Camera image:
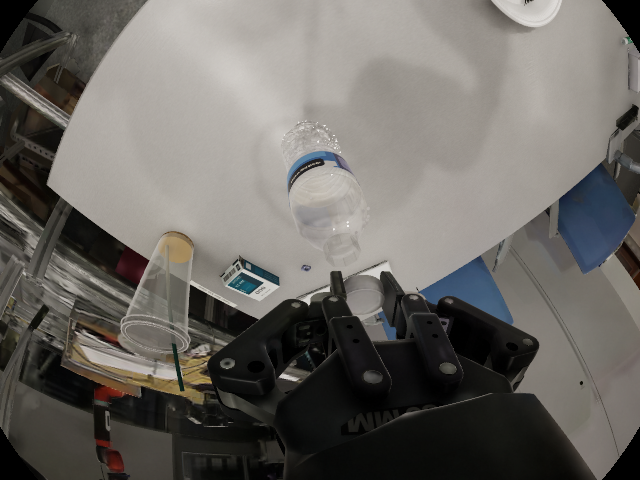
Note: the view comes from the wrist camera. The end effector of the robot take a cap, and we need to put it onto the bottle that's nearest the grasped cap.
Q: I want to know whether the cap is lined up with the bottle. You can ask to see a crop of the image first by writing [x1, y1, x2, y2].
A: [300, 220, 400, 320]
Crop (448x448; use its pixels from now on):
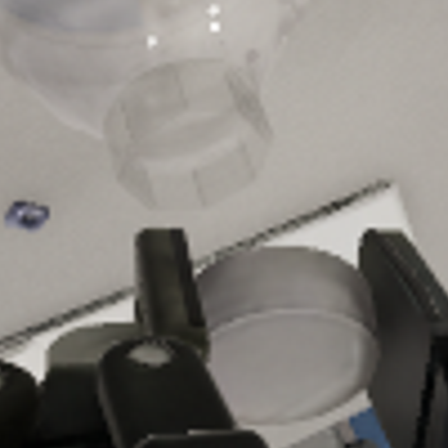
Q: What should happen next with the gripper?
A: Tilt the cap's rear end 8° right and 6° away from the camera, pivoting on its leading end. Shift the cap 4.0 mm left and 14.7 mm toward the camera. Then slide it straight on.
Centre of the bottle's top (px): (196, 160)
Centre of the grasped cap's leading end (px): (271, 307)
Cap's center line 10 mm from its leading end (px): (279, 362)
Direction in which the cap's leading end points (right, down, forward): [0.00, -0.65, 0.76]
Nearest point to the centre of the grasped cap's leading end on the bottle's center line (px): (227, 262)
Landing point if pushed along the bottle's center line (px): (239, 209)
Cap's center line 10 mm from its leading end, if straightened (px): (289, 363)
